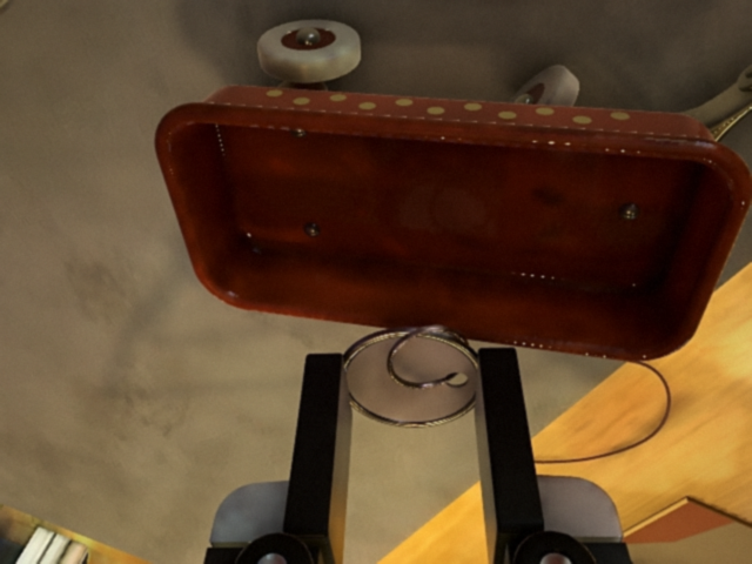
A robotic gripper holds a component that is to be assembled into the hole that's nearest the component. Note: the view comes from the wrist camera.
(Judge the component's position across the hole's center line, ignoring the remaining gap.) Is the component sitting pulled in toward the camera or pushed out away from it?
Pushed out away from the camera, 27.0 mm.

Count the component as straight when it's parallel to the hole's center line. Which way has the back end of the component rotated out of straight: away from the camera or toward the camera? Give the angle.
Toward the camera, 2°

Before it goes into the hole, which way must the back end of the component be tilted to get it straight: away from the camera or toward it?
The back end must be tilted 2° away from the camera.

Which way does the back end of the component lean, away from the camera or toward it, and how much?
Toward the camera, 2 degrees.

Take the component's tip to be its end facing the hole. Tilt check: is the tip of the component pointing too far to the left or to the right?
left

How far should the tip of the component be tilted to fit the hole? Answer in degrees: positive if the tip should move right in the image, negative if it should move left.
+11°

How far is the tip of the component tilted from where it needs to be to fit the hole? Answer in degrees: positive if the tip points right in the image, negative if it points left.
-11°
